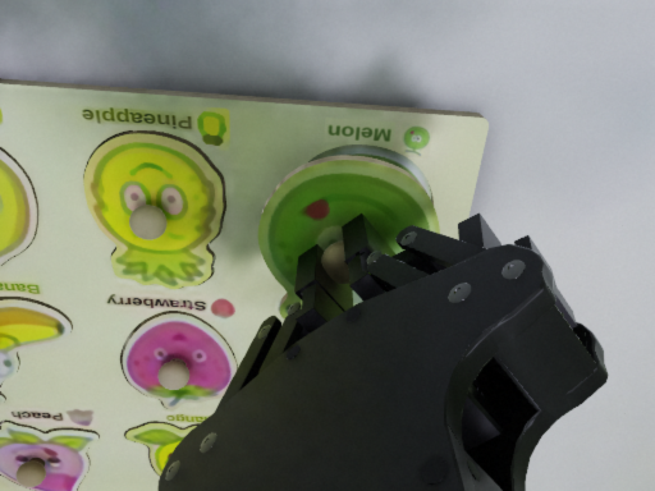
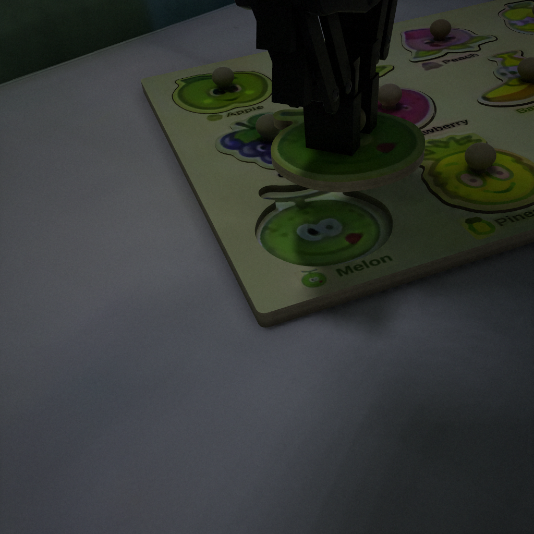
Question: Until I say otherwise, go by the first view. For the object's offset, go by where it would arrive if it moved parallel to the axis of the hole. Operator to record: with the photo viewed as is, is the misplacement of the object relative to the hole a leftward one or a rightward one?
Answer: Leftward
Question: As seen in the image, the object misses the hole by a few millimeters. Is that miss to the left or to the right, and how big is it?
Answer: To the left, 4.3 mm
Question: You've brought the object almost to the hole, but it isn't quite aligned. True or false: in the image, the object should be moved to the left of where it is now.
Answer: False
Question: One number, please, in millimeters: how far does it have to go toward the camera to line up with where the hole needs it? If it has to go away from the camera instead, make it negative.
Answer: -9.4 mm
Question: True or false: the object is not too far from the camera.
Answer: True
